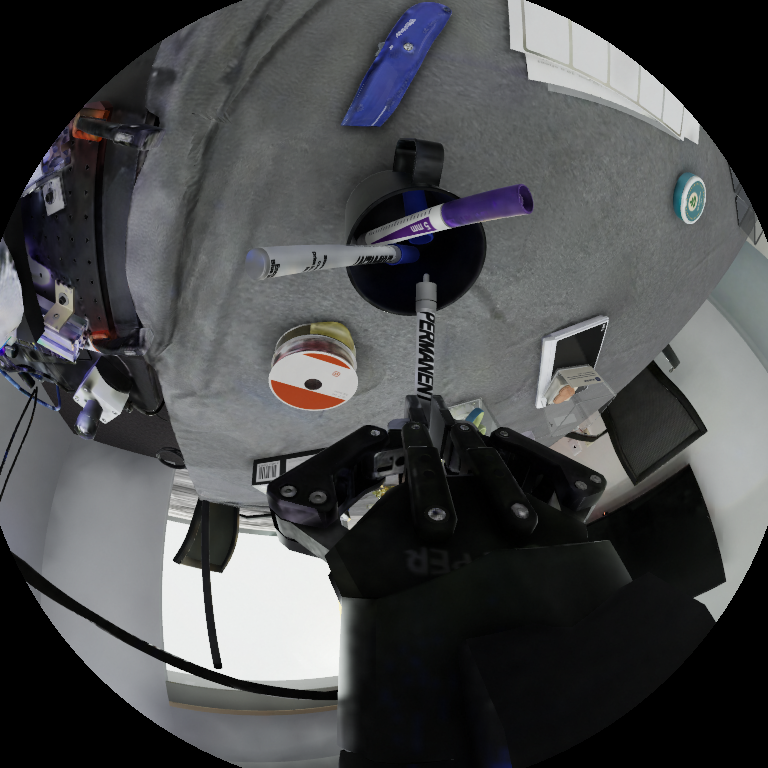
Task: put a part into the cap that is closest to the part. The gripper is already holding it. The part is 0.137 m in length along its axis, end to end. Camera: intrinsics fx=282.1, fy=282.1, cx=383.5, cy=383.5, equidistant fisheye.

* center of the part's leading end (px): (426, 273)
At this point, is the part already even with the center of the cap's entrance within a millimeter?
no
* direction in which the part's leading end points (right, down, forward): [0.04, -1.00, -0.03]
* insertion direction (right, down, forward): [-0.09, -1.00, -0.02]
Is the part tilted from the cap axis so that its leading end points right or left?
right
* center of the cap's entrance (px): (420, 239)
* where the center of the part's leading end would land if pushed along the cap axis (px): (421, 238)
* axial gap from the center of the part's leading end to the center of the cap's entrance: 26.1 mm
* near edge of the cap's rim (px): (420, 234)
